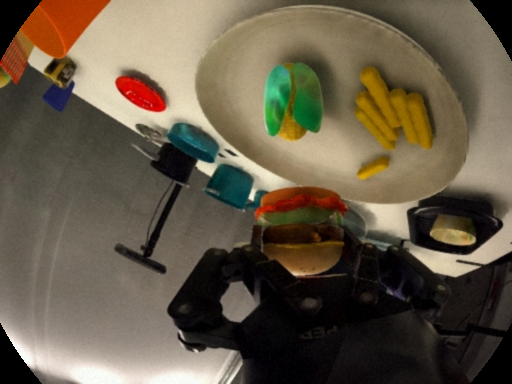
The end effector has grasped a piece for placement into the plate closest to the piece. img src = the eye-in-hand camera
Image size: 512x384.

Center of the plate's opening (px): (320, 148)
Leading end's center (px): (299, 199)
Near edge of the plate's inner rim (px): (356, 16)
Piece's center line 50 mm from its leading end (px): (300, 257)
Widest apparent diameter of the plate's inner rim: 279 px
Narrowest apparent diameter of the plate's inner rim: 174 px
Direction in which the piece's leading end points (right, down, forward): [0.03, -0.95, 0.31]
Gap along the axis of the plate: 48 mm
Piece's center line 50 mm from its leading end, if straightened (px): (278, 253)
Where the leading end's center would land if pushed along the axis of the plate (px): (316, 152)
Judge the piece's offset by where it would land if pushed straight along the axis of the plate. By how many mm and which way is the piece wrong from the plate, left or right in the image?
2 mm left
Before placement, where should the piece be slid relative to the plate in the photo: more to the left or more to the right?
It should be slid more to the right.
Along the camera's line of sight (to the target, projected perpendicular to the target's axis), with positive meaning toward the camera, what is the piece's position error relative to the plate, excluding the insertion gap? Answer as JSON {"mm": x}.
{"mm": -11}
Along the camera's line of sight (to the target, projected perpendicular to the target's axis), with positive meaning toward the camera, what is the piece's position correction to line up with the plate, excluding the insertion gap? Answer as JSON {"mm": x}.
{"mm": 11}
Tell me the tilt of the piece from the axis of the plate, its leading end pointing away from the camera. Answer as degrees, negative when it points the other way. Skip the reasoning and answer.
3
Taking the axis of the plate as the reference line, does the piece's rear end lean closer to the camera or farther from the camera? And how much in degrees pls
Closer, 3°
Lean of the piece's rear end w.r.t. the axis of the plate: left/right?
Right
